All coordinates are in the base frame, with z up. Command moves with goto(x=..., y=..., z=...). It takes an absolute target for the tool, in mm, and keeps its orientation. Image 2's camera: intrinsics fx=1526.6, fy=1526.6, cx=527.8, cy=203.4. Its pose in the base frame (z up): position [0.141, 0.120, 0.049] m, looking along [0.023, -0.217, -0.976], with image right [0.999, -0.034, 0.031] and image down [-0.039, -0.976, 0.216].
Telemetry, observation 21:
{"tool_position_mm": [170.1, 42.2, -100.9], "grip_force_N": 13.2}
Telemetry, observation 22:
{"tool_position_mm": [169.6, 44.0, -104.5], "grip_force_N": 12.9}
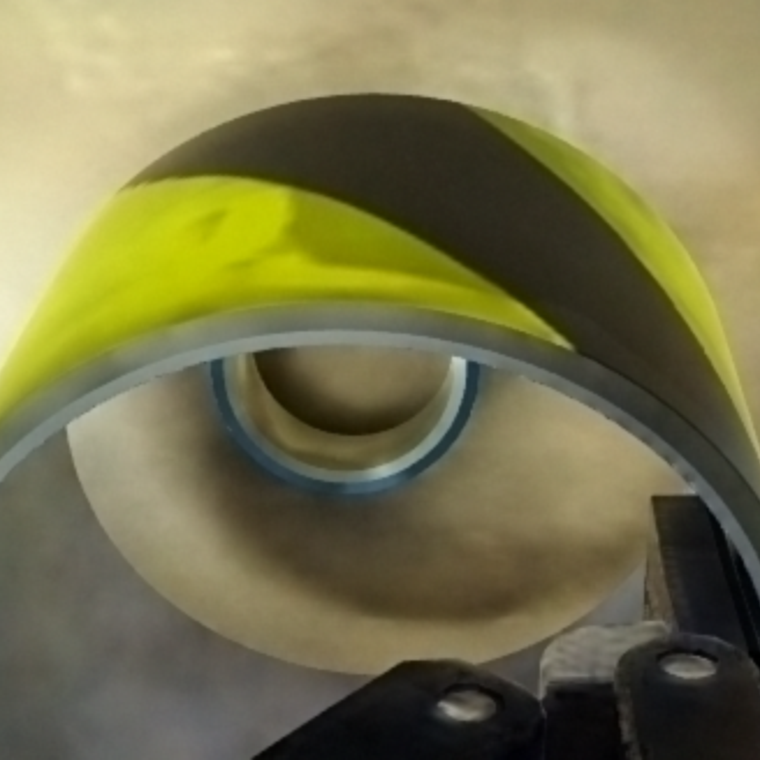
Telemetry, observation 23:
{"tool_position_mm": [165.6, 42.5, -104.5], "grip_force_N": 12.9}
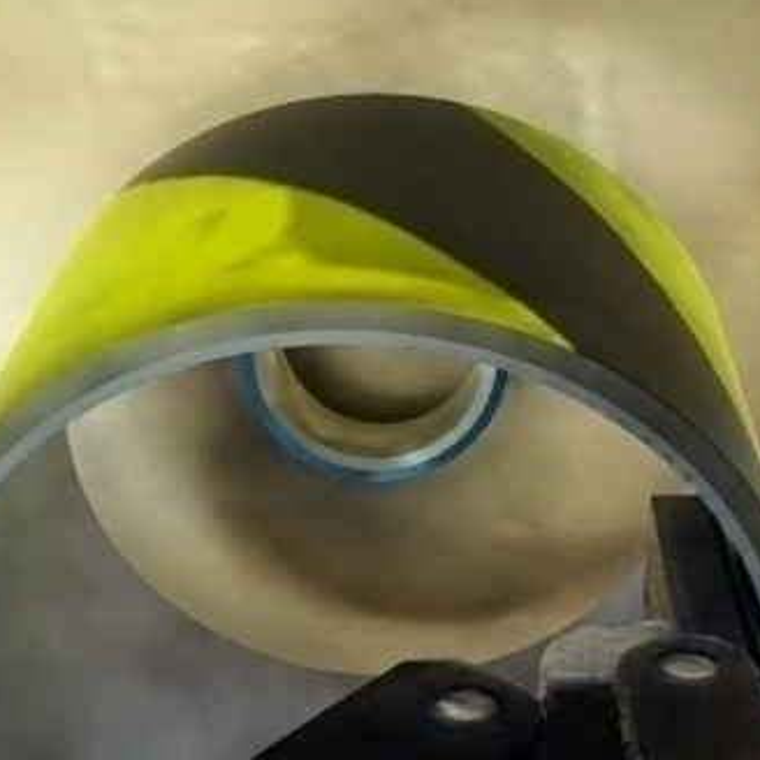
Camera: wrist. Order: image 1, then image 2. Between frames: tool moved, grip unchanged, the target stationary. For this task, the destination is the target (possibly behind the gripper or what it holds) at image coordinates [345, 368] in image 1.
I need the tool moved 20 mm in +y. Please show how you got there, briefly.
Now at [165.6, 42.5, -104.5]
Move by [0.0, 20.0, 0.0]
x: 165.6 + 0.0 = 165.6
y: 42.5 + 20.0 = 62.5
z: -104.5 + 0.0 = -104.5
Answer: goto(x=165.6, y=62.5, z=-104.5)
